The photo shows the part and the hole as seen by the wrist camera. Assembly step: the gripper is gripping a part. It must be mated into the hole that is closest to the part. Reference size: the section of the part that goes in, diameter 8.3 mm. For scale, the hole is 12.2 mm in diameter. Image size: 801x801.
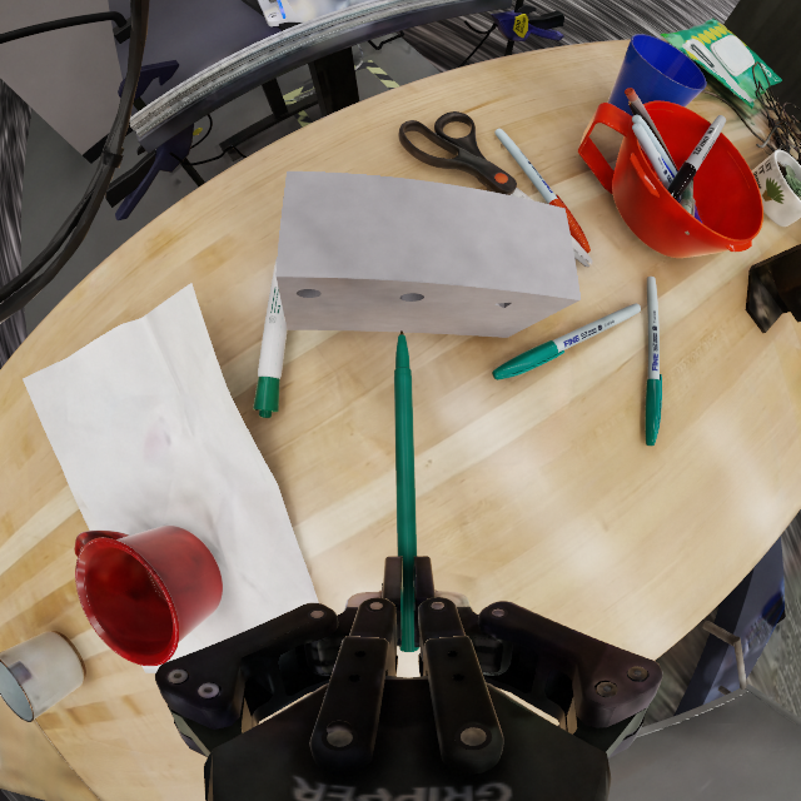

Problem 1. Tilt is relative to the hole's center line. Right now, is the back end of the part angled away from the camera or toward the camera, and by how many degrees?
Toward the camera, 13 degrees
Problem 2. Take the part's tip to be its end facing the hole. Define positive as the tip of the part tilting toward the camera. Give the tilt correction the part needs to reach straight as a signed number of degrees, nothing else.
13
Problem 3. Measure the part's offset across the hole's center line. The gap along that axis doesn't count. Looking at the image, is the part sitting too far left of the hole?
Yes
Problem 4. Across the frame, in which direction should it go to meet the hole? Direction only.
right
